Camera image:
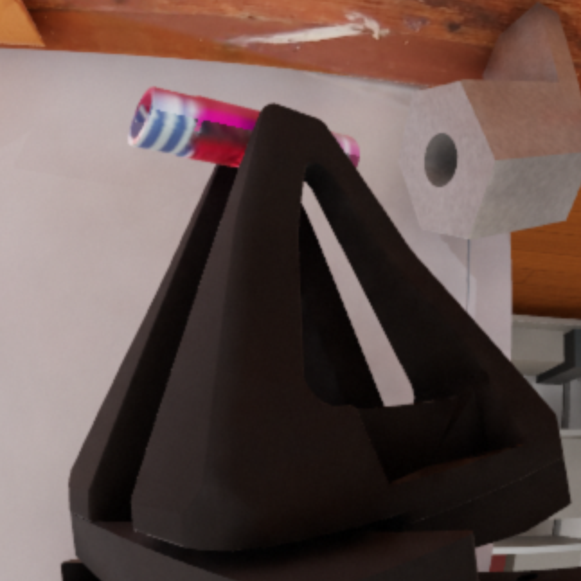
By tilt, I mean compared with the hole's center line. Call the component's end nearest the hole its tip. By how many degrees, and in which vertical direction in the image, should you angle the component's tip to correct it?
12° up
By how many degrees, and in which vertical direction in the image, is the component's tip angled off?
12° down
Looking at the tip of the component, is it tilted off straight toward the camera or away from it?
Away
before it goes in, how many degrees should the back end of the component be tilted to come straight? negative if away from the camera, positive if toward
-18°
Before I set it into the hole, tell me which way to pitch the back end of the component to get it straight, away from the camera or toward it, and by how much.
Away from the camera by 18°
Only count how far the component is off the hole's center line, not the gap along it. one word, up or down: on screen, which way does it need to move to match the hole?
down
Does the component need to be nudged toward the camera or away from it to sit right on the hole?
Away from it
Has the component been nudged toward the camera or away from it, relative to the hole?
Toward it
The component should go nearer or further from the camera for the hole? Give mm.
Further, 2.9 mm.
